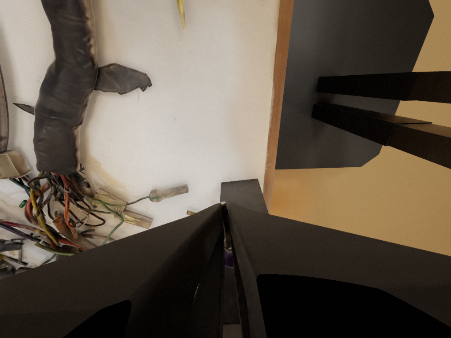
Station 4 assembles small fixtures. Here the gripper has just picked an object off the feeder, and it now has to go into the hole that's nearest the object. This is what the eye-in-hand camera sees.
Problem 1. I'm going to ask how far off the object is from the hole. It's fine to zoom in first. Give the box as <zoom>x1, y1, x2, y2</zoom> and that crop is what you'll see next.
<zoom>190, 180, 290, 280</zoom>
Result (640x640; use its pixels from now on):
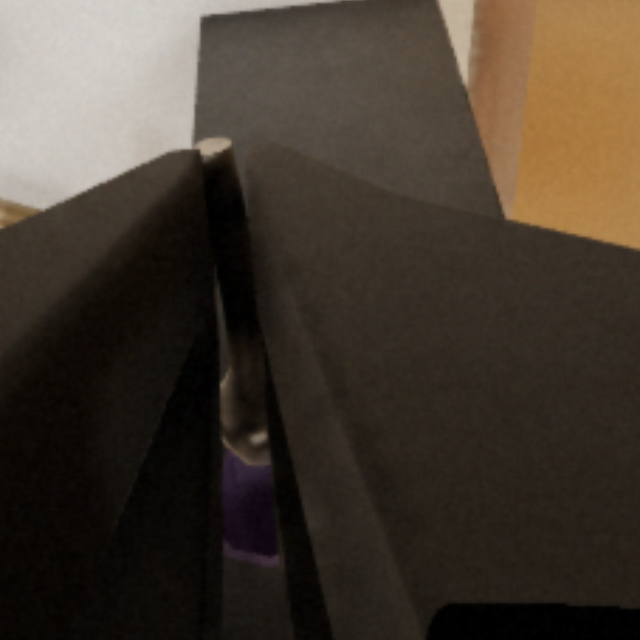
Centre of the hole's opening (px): (269, 498)
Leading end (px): (262, 450)
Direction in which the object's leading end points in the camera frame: [0.17, 0.96, 0.20]
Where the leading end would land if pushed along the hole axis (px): (274, 519)
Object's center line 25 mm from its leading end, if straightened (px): (219, 210)

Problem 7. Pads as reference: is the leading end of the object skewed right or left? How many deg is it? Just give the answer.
Right, 5°

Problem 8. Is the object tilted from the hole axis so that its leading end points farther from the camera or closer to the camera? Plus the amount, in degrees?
Closer, 15°

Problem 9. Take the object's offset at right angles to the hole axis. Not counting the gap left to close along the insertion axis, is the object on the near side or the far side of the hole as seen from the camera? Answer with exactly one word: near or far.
near

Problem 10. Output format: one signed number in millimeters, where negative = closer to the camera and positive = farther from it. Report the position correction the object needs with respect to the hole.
2.0
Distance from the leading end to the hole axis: 2.0 mm
